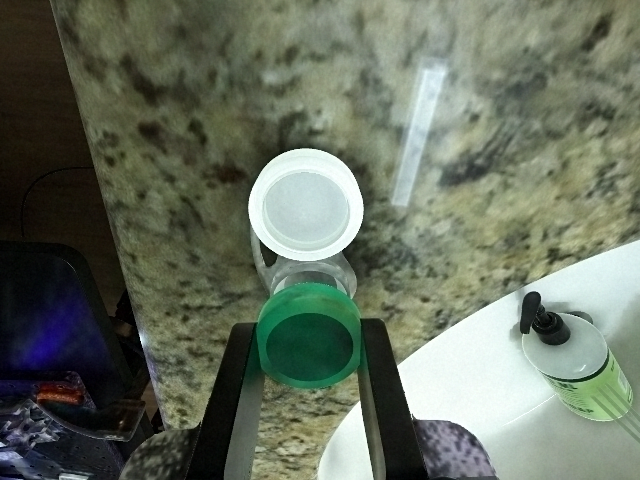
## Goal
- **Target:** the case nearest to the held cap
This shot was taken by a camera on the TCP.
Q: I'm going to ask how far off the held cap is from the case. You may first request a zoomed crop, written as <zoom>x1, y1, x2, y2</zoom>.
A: <zoom>250, 240, 400, 390</zoom>
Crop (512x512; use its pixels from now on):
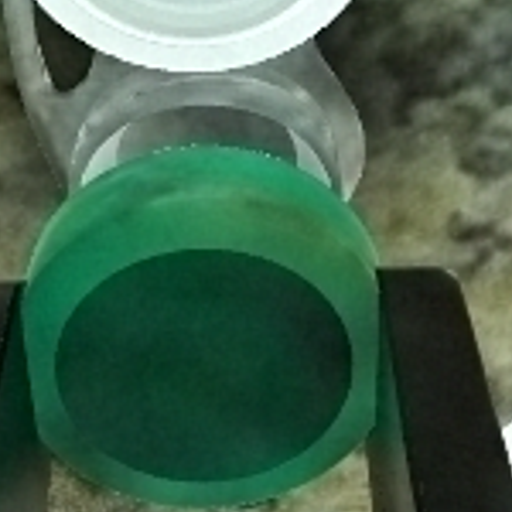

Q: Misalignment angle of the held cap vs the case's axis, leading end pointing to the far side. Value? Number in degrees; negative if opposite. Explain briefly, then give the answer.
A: If it were straight, the held cap would be seen about 47° from end-on
It's seen about 39° from end-on
Its back end leans 47 - 39 = 8° to the near side, so its leading end points to the far side
Final answer: 8

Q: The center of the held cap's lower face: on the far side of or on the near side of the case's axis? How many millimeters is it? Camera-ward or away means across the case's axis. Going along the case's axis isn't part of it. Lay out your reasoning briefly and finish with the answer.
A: Leading end at (205, 297), case at (205, 207)
Gap along the axis ≈ 11.5 mm
Pushed straight on, it lands at (207, 206)
Its miss has a component of 1.2 px to the near side
Scale that way ≈ 7.77 px/mm
Offset = 1.2 / 7.77 = 0.2 mm
Final answer: Near side, 0.2 mm
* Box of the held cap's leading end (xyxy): [28, 144, 381, 431]
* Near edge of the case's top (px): (208, 94)
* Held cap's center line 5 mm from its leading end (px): (204, 336)
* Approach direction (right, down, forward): [-0.01, -0.51, 0.86]
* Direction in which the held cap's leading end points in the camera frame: [-0.03, -0.38, 0.92]
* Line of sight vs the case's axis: 42°
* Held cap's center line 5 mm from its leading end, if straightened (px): (204, 343)
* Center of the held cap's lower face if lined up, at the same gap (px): (203, 298)
